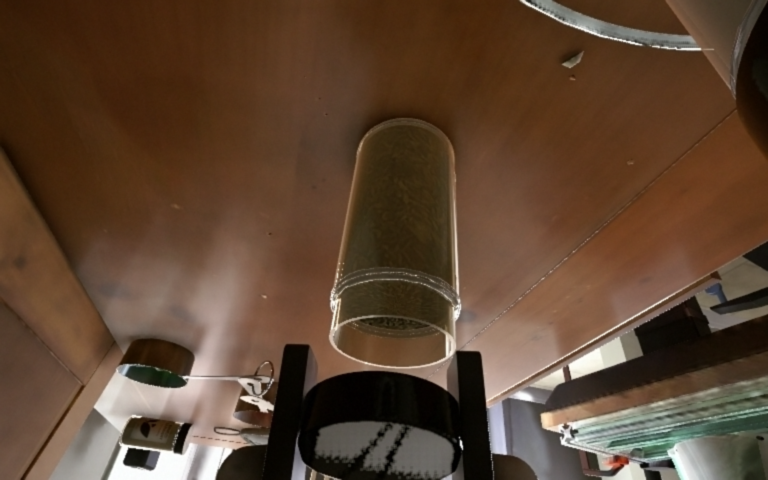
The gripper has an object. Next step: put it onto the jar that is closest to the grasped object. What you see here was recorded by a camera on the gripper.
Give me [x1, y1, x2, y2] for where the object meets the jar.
[210, 210, 480, 480]
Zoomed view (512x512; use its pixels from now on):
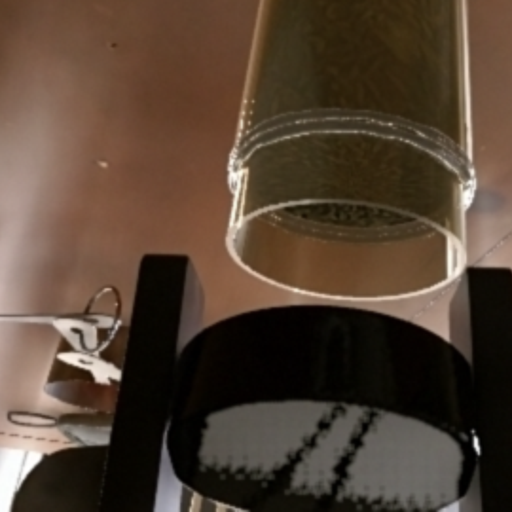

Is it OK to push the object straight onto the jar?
No. Swing the object's rear end 11° further from the camera, pivoting on its leading end. Move the object 1.6 mm to the right and 1.8 mm nearer to the camera. Then push it straight on.

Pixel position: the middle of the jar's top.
(345, 255)

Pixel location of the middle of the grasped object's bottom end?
(325, 383)

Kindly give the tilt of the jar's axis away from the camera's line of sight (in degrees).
67°

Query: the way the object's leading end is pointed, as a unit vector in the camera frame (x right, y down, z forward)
[0.05, -0.66, 0.75]

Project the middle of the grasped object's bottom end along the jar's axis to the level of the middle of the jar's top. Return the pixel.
(335, 259)

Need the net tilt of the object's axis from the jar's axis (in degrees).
11°
